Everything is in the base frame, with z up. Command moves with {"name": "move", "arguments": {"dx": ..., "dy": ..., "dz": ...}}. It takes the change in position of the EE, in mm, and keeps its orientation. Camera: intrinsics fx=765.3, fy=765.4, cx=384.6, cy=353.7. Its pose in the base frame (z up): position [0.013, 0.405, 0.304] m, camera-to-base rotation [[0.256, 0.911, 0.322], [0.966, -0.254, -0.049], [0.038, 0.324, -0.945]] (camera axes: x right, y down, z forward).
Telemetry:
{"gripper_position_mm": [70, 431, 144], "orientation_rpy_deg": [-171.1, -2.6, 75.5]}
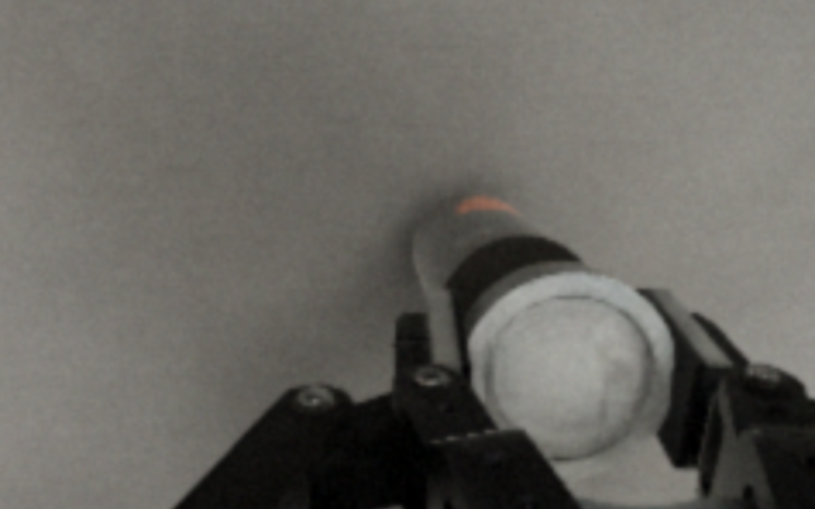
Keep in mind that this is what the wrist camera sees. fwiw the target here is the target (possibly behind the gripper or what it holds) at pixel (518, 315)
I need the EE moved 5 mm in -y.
{"name": "move", "arguments": {"dx": 0, "dy": -5, "dz": 0}}
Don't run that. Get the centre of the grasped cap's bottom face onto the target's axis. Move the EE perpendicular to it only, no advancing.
{"name": "move", "arguments": {"dx": 2, "dy": 0, "dz": 0}}
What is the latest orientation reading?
[-171.1, -2.6, 75.5]
